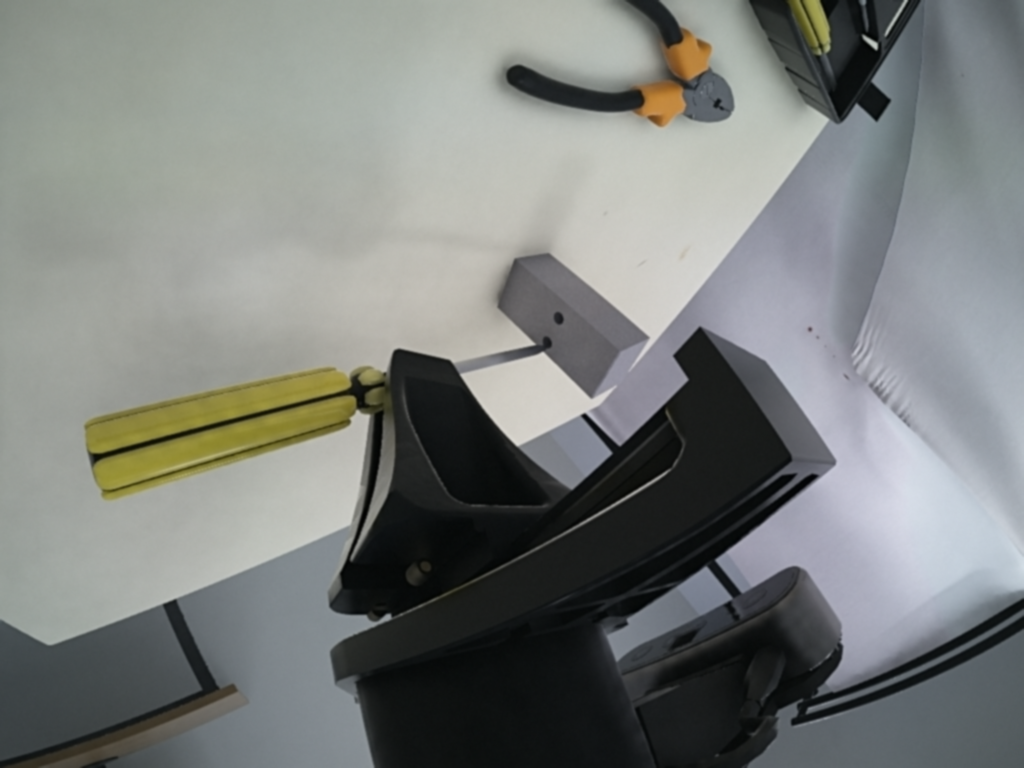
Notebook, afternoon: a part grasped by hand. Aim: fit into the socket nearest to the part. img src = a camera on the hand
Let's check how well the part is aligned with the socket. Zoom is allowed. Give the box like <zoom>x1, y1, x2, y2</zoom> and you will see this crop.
<zoom>490, 310, 590, 410</zoom>
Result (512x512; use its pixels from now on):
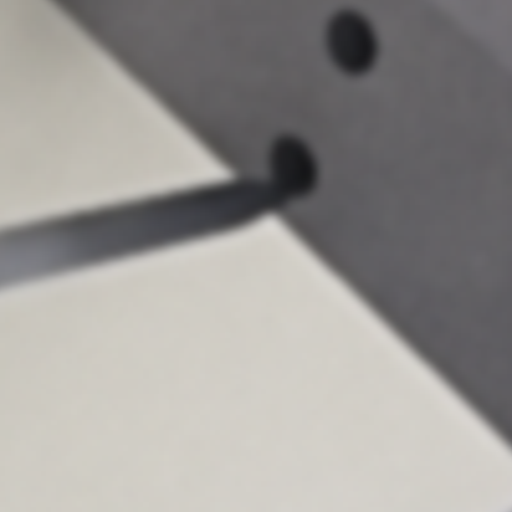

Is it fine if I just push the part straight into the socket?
No. Tilt the part's rear end 4 deg toward the bottom of the picture and 13 deg away from the viewer, pivoting on its leading end. Move the part 2.0 mm toward the top of the picture. Then slide it straight in.
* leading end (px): [286, 192]
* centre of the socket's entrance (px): [292, 166]
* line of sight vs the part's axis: 33 deg
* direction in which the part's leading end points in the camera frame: [0.59, -0.19, 0.78]
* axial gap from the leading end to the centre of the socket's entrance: 1.7 mm
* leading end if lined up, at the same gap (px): [280, 171]
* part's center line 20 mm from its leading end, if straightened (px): [126, 252]
